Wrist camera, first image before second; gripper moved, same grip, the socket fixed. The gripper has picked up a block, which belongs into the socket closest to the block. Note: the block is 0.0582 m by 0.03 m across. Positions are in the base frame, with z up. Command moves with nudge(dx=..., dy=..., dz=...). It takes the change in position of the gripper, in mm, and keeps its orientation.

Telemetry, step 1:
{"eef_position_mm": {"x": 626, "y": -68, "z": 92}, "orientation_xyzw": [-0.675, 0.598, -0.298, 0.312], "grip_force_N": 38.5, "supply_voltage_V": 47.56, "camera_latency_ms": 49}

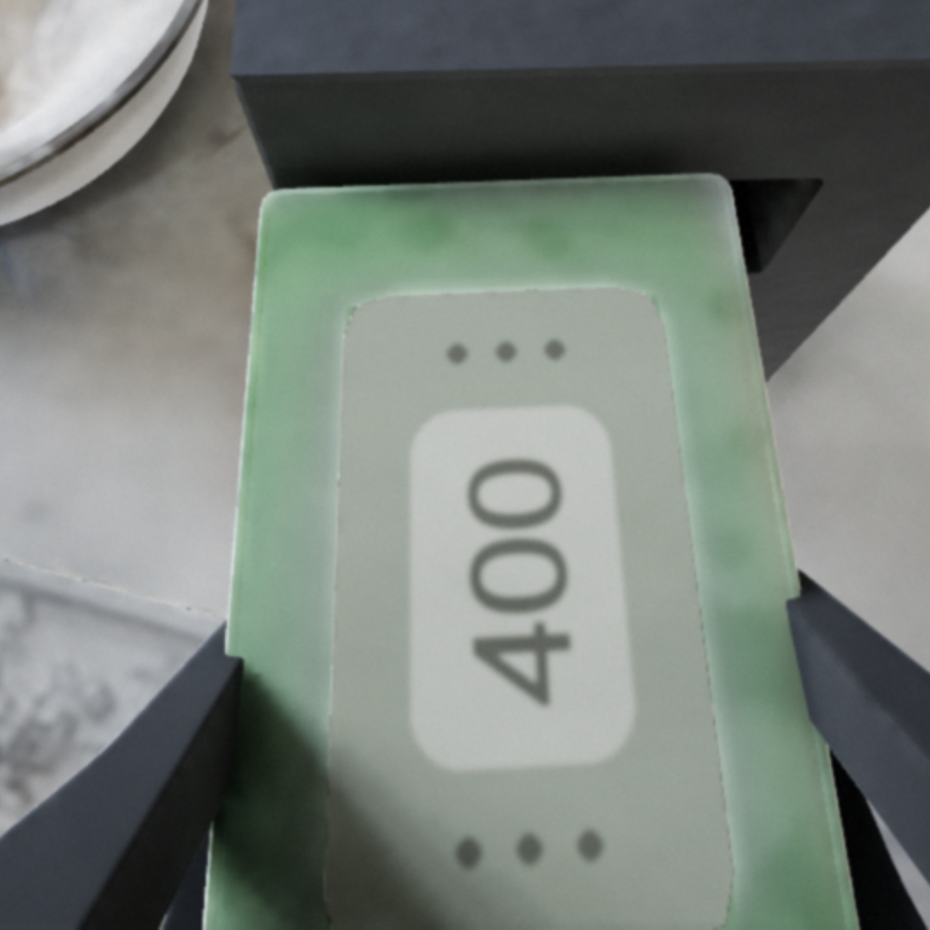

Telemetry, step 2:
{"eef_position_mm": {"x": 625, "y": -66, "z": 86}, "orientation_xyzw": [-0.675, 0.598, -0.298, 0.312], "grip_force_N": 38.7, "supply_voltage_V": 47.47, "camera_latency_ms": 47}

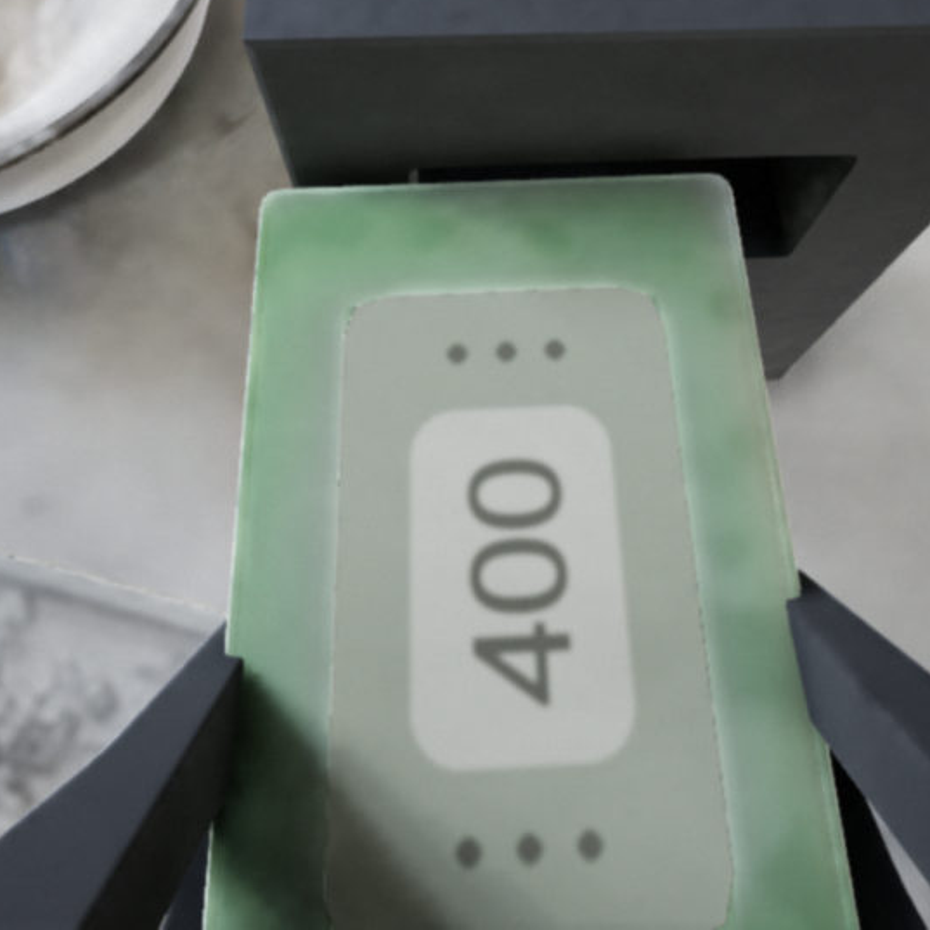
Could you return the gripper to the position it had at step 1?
nudge(dx=1, dy=-2, dz=6)
